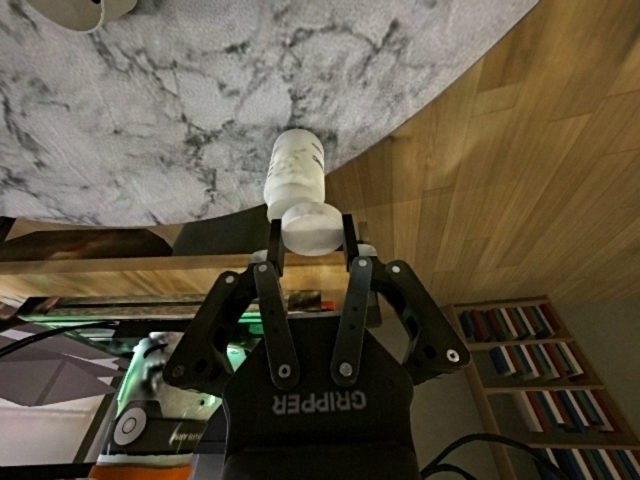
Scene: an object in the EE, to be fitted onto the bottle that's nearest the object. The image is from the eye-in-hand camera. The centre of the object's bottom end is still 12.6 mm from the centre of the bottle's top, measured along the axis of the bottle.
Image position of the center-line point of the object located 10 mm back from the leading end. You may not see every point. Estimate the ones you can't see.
(312, 235)

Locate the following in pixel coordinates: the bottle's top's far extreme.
(292, 233)

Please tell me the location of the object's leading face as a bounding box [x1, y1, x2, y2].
[281, 201, 343, 243]

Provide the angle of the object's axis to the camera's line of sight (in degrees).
47.8 deg

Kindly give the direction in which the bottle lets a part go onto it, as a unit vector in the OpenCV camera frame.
[0.00, -0.79, 0.62]

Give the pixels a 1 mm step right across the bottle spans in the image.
1.3

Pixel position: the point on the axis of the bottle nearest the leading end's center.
(291, 229)

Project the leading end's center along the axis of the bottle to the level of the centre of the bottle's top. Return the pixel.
(313, 212)

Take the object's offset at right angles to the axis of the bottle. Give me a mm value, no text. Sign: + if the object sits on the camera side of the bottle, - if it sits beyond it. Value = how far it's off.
6.6

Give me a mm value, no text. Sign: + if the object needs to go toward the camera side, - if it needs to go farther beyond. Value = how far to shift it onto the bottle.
-6.6

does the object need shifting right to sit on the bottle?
no

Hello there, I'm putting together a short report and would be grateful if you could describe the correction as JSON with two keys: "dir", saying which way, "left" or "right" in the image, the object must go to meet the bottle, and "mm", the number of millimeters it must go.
{"dir": "left", "mm": 15.8}

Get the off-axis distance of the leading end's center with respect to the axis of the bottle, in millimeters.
17.1 mm
